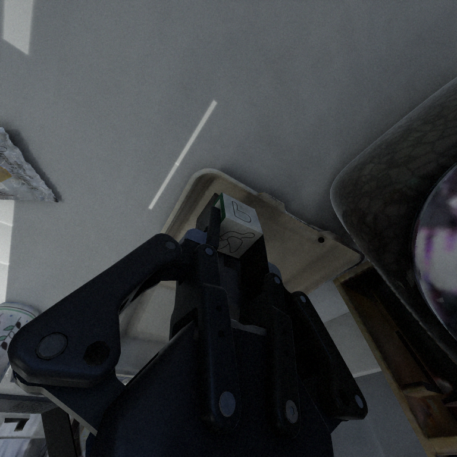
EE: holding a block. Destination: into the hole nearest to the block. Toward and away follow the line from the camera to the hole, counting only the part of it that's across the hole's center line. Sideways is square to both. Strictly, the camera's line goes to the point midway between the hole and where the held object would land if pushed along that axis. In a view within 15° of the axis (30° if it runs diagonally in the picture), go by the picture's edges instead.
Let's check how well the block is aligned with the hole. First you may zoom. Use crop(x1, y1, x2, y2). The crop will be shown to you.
crop(120, 170, 260, 310)
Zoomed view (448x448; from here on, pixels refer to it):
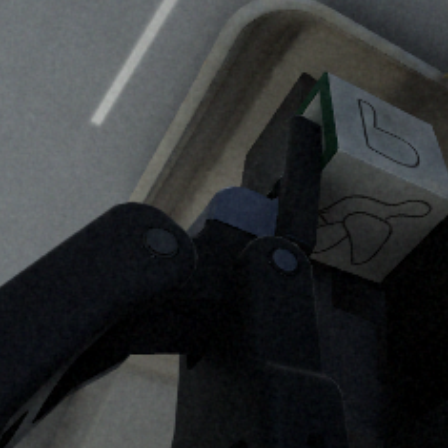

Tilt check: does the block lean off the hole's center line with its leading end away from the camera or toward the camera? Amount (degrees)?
1° toward

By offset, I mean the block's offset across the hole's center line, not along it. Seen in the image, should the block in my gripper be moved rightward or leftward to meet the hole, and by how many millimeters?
Rightward, 22.0 mm

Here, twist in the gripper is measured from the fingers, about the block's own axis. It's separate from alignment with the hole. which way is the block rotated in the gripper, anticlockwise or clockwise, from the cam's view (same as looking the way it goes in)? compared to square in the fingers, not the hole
anticlockwise

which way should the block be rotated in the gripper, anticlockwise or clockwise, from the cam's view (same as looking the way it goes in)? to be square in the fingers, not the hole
clockwise

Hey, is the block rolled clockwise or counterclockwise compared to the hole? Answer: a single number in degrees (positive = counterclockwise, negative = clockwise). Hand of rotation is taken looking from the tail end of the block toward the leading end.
3

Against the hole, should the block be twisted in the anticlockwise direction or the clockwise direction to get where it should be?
clockwise

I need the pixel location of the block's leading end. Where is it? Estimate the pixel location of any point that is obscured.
[320, 220]

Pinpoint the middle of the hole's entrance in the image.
[385, 280]

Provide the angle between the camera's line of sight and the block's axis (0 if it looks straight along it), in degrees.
55

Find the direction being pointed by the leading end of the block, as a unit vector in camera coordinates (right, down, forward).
[-0.54, 0.67, 0.52]

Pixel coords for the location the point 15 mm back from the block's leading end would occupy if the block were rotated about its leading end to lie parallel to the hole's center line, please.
[354, 179]

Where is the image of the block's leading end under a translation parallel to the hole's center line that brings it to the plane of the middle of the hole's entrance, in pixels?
[312, 228]
